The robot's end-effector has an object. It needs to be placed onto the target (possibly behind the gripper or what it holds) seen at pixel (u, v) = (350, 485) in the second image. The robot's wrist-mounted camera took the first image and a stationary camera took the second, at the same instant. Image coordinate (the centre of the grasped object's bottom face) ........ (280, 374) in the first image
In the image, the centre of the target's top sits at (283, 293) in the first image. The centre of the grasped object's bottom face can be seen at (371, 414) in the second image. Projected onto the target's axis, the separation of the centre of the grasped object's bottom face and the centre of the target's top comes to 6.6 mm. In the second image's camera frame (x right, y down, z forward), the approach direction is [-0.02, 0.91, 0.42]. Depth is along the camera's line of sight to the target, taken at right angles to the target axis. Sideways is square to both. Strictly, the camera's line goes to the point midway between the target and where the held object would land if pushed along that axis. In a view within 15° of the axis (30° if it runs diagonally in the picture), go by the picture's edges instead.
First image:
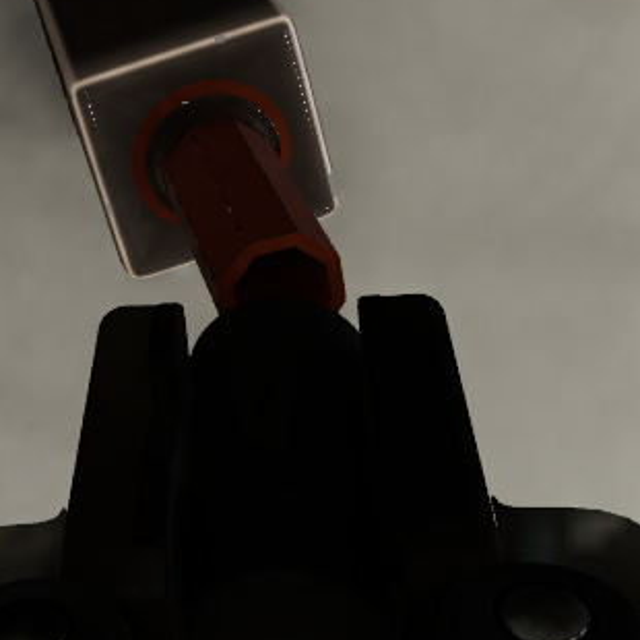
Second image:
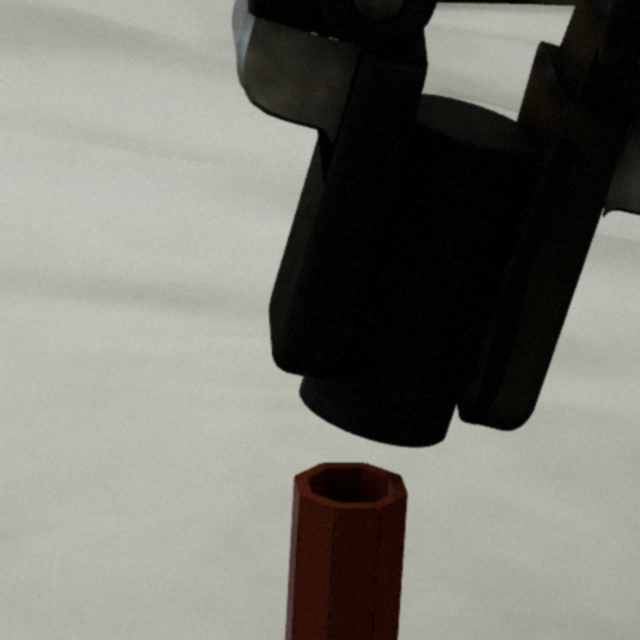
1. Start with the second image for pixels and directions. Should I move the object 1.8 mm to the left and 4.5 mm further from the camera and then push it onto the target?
No. That move goes the wrong way. Swing the object's back end 14° to the left and 4° nearer to the camera, pivoting on its leading end. Move the object 1.8 mm to the left and 4.5 mm nearer to the camera. Then slide it straight on.
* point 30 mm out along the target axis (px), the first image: (379, 479)
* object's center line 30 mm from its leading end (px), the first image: (283, 614)
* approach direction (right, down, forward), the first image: [-0.19, -0.34, 0.92]
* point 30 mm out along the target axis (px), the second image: (366, 230)
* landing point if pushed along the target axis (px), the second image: (368, 469)
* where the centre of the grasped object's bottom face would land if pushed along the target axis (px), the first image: (263, 337)
